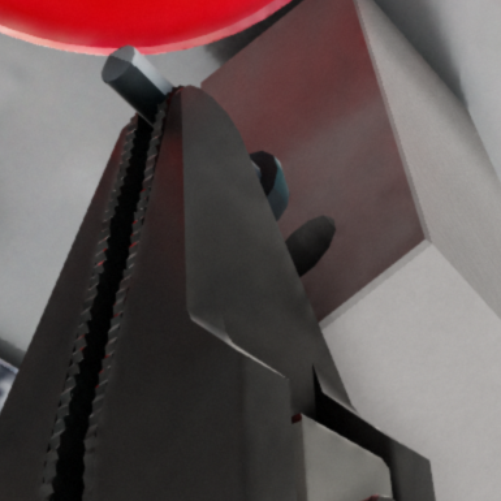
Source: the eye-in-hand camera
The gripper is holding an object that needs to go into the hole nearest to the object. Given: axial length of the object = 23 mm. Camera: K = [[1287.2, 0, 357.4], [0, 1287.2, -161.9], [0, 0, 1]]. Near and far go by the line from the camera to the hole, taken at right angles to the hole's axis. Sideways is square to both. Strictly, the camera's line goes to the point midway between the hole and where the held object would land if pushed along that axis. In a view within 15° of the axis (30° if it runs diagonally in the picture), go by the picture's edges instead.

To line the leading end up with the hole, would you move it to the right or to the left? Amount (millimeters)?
0.4 mm left

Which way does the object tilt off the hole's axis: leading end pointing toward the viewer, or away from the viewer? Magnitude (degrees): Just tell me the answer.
11° away

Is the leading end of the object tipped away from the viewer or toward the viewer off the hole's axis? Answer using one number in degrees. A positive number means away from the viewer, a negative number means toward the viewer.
11

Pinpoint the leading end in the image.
(270, 208)

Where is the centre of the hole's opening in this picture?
(302, 249)

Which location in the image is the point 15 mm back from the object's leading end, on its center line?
(166, 108)

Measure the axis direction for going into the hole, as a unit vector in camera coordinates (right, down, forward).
[0.62, 0.75, 0.23]

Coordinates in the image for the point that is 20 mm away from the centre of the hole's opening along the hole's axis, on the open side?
(162, 99)

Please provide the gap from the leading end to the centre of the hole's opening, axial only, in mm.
5.2

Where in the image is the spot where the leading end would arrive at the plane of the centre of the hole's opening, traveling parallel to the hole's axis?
(306, 246)

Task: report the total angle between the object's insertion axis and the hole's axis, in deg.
11
